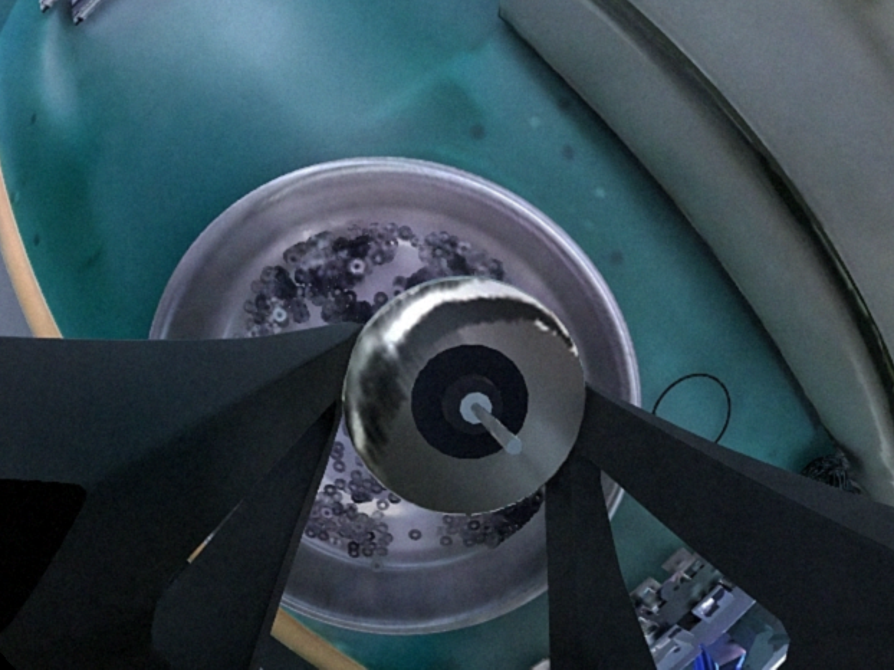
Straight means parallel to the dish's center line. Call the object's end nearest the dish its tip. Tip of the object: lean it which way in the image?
Right
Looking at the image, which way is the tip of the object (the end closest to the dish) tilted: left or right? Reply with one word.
left
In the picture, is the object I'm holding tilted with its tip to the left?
Yes
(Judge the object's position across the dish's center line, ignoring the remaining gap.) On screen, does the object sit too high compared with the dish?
Yes
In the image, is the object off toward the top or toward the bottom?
Top
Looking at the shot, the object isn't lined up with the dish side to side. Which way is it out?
Right
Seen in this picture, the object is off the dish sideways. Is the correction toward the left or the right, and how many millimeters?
Toward the left, 18.6 mm
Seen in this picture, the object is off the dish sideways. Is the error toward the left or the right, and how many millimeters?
Toward the right, 18.6 mm
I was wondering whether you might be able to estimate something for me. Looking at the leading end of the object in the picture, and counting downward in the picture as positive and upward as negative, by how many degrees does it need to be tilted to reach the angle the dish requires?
-5.2°
